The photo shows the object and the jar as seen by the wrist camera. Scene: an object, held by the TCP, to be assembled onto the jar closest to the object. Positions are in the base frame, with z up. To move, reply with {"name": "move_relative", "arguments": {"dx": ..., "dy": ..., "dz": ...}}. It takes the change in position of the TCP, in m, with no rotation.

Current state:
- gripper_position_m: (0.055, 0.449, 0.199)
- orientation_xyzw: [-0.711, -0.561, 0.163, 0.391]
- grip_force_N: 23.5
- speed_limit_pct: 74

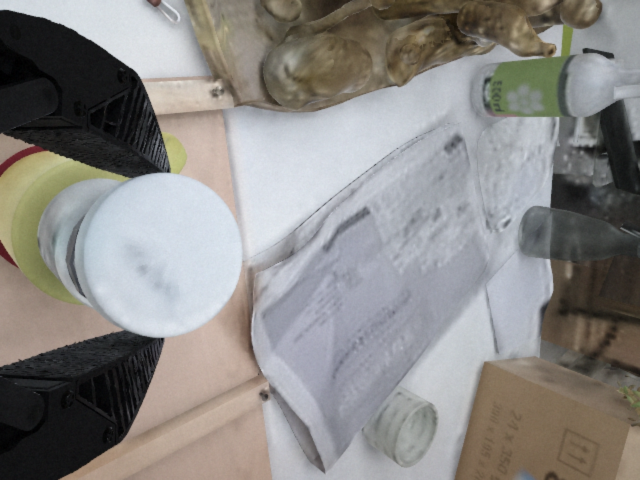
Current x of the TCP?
0.055 m
